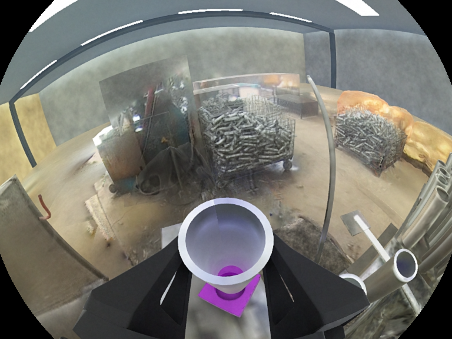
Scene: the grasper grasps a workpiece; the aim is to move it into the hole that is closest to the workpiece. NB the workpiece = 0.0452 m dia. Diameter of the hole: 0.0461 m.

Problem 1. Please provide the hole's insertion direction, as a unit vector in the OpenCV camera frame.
[0.13, 0.82, 0.55]
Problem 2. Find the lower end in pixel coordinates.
(231,278)
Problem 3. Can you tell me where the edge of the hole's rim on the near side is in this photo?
(234,299)
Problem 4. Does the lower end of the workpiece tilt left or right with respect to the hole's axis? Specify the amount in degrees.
Left, 1°
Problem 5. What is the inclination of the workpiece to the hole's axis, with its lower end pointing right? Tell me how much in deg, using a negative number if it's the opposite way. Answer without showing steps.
-1
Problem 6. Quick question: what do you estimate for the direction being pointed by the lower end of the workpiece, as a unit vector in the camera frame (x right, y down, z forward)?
[0.04, 0.70, 0.72]
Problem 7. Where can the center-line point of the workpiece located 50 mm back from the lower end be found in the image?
(230,273)
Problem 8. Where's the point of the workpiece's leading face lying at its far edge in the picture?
(225,263)
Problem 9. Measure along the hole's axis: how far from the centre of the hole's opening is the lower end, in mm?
Can't tell exactly at this size: probably 0 to 27 mm. A closer look would help.
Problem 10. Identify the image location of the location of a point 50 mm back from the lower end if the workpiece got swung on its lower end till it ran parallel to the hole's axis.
(226,264)
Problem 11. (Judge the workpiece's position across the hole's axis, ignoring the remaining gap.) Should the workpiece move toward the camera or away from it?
toward
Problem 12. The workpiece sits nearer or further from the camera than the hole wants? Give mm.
Further, 3.3 mm.
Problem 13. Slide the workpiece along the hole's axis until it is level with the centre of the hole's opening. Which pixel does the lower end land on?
(232,283)
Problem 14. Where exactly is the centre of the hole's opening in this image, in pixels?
(229,286)
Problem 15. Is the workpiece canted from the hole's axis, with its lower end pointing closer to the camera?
No
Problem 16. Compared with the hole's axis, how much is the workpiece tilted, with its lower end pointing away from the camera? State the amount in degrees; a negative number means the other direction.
+13
